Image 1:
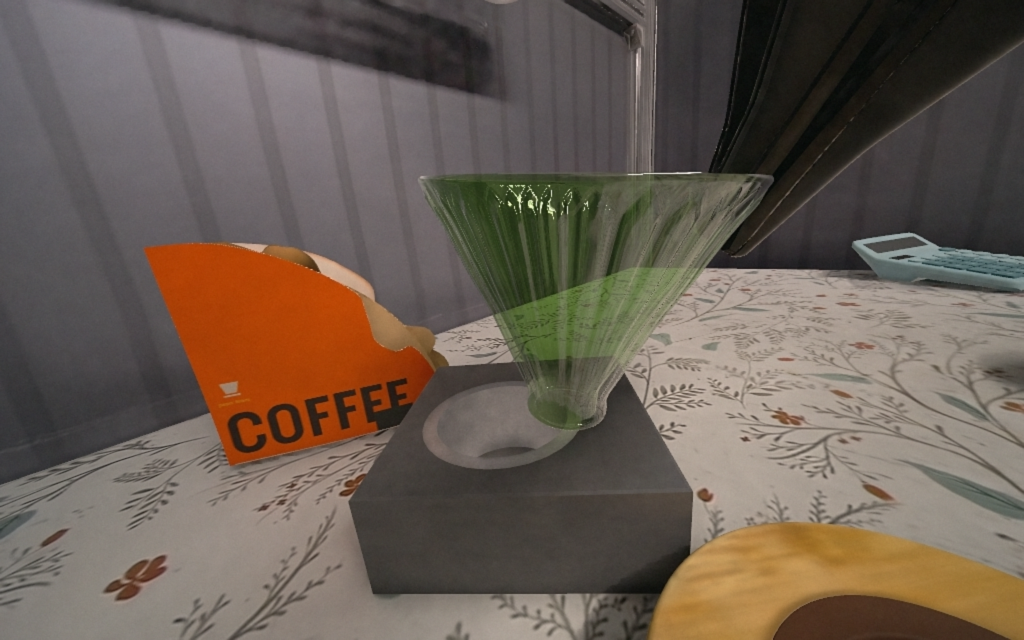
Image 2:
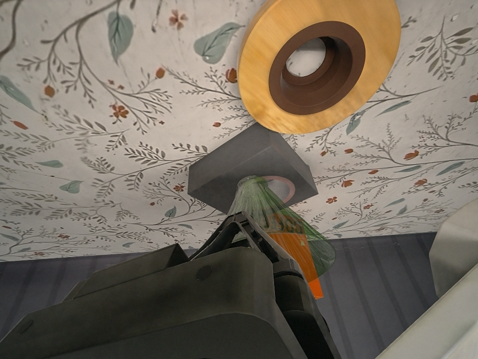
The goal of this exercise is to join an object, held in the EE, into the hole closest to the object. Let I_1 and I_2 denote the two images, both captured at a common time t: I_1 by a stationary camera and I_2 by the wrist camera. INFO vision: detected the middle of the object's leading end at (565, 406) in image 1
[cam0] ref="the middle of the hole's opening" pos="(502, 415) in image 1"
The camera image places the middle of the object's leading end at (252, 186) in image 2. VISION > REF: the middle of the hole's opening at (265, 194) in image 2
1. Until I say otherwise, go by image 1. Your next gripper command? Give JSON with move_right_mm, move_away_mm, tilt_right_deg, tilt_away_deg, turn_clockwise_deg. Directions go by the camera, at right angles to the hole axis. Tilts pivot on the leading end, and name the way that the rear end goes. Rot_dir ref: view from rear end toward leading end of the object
{"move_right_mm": -25.1, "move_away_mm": 2.5, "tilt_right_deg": -6, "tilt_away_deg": 5, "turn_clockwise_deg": 0}
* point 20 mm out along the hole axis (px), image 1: (496, 369)
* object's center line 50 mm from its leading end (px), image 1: (574, 280)
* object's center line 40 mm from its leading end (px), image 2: (258, 221)
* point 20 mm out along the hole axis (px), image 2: (268, 211)
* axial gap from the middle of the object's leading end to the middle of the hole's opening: 3.3 mm
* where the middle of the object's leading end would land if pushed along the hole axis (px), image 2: (251, 183)
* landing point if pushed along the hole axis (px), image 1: (566, 414)
